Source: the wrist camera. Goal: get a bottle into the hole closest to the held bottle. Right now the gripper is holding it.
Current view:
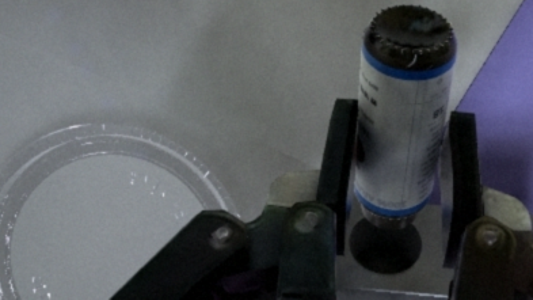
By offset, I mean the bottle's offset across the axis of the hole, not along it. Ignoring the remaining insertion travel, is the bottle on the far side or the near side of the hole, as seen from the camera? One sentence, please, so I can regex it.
It is on the near side.
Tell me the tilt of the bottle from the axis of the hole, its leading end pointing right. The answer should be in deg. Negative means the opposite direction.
0
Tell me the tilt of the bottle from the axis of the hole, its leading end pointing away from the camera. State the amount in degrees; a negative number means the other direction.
2
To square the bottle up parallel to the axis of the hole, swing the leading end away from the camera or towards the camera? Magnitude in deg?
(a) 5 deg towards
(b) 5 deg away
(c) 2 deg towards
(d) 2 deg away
c
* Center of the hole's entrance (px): (385, 242)
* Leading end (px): (390, 205)
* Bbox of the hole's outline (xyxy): [348, 213, 422, 274]
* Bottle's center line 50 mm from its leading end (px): (404, 87)
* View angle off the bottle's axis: 38 deg
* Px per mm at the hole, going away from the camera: 2.4
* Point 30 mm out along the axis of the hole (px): (393, 182)
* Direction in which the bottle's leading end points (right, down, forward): [-0.08, 0.78, 0.63]
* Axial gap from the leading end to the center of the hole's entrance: 23 mm
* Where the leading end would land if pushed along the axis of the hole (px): (384, 251)
